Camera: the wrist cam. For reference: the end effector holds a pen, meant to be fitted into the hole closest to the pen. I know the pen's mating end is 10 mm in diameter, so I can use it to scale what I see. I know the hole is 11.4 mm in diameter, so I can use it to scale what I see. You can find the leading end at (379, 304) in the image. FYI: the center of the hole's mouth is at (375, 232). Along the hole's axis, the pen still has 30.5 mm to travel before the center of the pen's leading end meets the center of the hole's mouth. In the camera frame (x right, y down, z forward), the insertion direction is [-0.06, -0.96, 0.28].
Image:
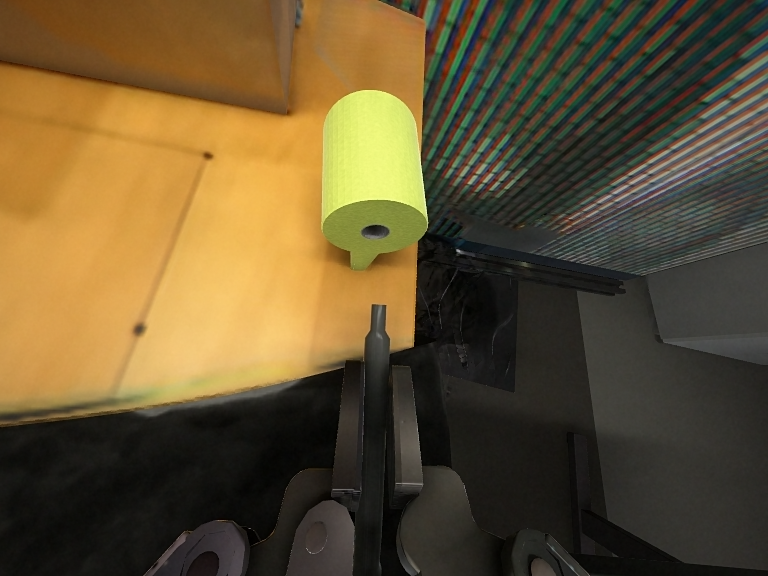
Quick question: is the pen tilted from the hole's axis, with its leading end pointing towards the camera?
yes
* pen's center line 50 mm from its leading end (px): (372, 437)
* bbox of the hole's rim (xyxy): [361, 225, 389, 238]
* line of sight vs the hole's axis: 61°
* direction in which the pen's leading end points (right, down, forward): [0.05, -0.99, 0.09]
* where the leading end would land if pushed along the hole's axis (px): (375, 235)
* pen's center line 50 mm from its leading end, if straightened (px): (386, 450)
